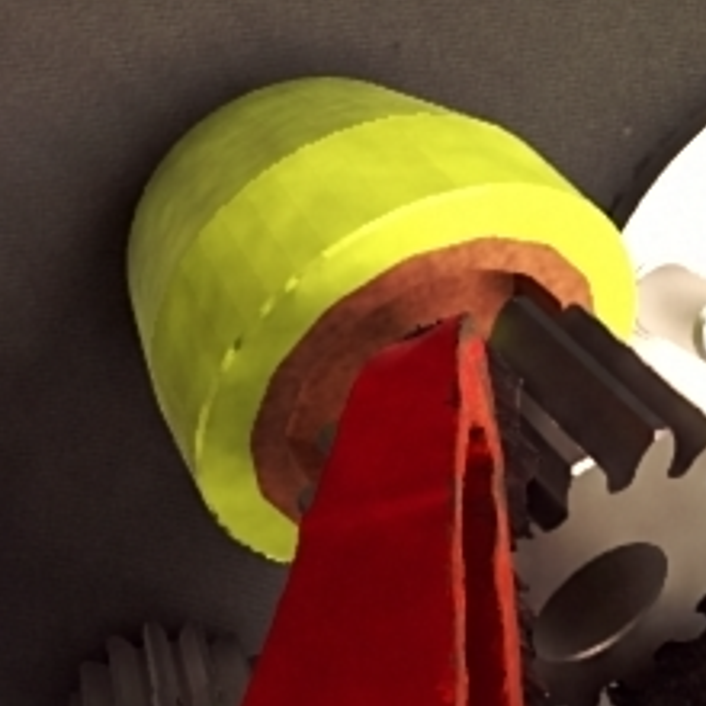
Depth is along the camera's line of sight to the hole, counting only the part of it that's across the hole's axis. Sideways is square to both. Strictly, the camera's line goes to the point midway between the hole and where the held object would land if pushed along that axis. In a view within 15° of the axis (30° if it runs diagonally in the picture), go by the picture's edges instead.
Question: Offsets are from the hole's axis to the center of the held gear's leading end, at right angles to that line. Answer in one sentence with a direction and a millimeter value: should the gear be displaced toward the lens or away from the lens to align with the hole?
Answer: It should be displaced 18.0 mm away from the lens.
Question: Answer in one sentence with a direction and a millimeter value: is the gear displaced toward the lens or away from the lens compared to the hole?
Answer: It is displaced 18.0 mm toward the lens.
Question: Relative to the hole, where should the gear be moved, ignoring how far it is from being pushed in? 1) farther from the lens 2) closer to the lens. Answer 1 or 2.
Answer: 1
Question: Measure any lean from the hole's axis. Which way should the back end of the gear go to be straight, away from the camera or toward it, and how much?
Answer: Away from the camera, 4.9 degrees.
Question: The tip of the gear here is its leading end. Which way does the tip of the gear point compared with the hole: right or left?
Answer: Left
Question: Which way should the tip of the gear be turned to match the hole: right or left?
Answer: Right
